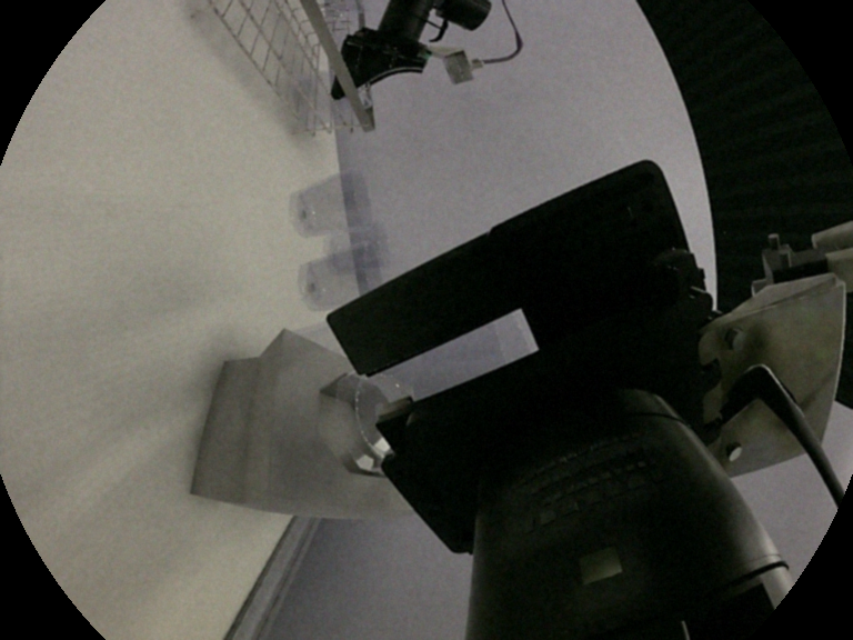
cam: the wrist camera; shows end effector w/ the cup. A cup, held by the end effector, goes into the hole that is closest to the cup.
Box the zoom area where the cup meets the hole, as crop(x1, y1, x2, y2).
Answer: crop(200, 320, 460, 580)
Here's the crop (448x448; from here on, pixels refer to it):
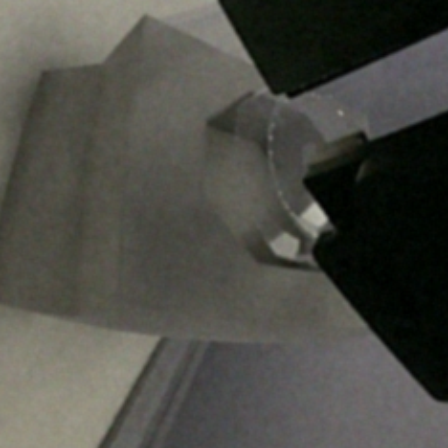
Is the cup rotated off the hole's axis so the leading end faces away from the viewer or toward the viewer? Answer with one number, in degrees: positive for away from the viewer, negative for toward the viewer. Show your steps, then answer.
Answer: Leading end at (301, 172)
10 mm back along its center line: (325, 166)
If it were straight, that would be at (321, 161)
The difference has a component of 1.2 px away from the viewer
At about 1.95 px/mm, that's 1.2 / 1.95 = 0.6 mm
Its back end leans asin(0.6 / 10) = 3° that way, so its leading end points toward the viewer
=> -3
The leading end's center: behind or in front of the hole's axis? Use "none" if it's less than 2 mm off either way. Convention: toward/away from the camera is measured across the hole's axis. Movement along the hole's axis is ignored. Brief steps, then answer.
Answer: Leading end at (301, 172), hole at (283, 179)
Gap along the axis ≈ 23.2 mm
Pushed straight in, it lands at (259, 195)
Its miss has a component of 28.0 px toward the viewer
Scale that way ≈ 1.89 px/mm
Offset = 28.0 / 1.89 = 14.8 mm
=> In front
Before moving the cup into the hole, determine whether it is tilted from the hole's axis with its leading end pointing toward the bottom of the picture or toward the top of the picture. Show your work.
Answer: Leading end at (301, 172)
10 mm back along its center line: (325, 166)
If it were straight, that would be at (321, 161)
The difference has a component of 5.5 px toward the bottom of the picture
At about 3.09 px/mm, that's 5.5 / 3.09 = 1.8 mm
Its back end leans asin(1.8 / 10) = 10° that way, so its leading end points toward the top of the picture
=> Up
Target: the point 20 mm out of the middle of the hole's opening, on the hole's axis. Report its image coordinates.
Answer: (318, 160)
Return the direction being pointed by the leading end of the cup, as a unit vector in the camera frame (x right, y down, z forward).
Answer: [-0.84, 0.38, 0.37]
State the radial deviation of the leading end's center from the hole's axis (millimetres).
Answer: 14.9
